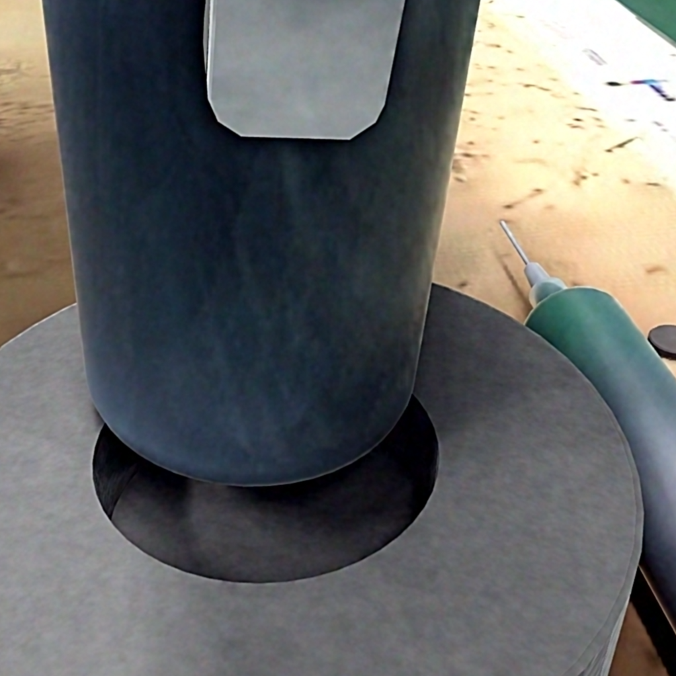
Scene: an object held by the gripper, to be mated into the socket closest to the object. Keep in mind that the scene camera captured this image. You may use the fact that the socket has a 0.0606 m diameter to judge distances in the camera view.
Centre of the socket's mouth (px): (265, 445)
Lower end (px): (250, 372)
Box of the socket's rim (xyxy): [92, 342, 438, 583]
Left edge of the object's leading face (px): (91, 373)
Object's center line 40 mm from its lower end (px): (256, 183)
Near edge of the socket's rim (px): (274, 582)
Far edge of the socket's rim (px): (258, 342)
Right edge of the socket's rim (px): (436, 434)
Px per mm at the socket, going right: 5.7
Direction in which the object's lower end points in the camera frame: [-0.04, 0.78, 0.62]
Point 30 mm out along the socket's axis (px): (258, 304)
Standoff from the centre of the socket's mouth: 5.6 mm
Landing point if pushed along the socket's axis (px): (252, 395)
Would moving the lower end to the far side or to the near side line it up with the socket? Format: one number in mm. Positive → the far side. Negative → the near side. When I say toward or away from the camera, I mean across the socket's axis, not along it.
-13.7
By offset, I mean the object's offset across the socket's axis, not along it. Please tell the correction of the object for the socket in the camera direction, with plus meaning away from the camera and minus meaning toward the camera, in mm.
-13.7 mm
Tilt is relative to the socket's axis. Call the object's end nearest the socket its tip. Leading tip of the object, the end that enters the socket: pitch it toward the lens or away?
Toward the lens
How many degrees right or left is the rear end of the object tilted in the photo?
4.0° right.
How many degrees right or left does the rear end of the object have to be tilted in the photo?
4.0° left.
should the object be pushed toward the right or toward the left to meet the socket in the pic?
toward the right
